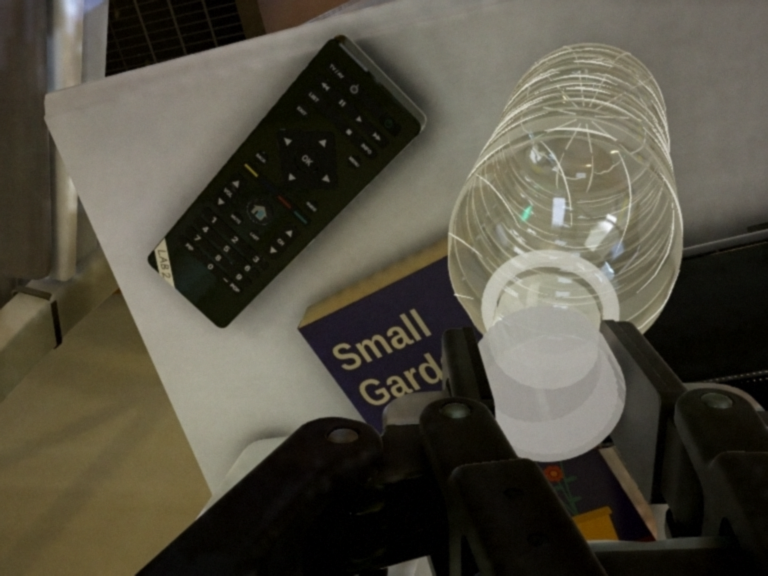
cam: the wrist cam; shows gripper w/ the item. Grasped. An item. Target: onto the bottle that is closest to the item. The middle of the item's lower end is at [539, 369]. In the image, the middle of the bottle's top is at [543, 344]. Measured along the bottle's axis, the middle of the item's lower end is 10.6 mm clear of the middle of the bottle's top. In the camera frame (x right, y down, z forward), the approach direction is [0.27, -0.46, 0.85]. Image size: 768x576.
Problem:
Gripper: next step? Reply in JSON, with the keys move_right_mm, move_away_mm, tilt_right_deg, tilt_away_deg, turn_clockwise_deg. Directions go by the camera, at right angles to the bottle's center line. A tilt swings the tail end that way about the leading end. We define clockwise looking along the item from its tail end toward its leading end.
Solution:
{"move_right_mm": -0.3, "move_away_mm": 0.5, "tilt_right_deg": -15, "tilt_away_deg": 8, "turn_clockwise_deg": 0}
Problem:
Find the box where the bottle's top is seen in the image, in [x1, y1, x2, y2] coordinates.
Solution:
[489, 296, 599, 389]
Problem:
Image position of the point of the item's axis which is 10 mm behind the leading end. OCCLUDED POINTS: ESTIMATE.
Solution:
[549, 392]
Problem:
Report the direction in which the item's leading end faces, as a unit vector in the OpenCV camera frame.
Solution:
[0.00, -0.37, 0.93]
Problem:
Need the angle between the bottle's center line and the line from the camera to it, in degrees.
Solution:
32°
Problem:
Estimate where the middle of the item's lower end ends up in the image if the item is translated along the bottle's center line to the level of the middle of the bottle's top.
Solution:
[544, 342]
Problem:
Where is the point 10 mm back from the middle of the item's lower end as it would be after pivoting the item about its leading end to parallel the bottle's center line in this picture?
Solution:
[534, 396]
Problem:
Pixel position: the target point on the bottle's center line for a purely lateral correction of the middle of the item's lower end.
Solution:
[538, 370]
